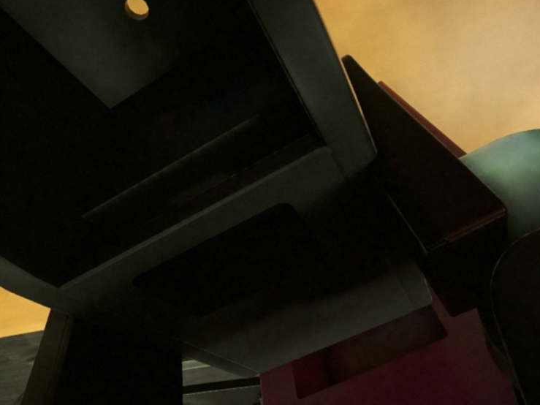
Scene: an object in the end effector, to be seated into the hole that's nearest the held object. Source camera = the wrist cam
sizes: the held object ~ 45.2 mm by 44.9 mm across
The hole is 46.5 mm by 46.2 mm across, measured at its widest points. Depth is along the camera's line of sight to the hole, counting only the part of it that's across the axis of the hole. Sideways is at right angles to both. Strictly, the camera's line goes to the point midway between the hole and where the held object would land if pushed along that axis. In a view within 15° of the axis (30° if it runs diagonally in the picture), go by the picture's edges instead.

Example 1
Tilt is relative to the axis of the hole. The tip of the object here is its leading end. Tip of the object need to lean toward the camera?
Yes
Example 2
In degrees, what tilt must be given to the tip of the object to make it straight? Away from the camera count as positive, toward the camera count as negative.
-9°
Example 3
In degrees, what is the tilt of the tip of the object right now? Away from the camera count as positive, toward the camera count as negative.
+9°
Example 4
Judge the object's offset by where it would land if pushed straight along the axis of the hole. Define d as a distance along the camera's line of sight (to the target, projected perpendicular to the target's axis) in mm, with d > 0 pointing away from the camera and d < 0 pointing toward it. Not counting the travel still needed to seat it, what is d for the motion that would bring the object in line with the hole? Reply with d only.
6
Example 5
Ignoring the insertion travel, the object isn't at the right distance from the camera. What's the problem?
It's too close to the camera.
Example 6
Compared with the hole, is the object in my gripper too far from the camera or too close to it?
It's too close to the camera.
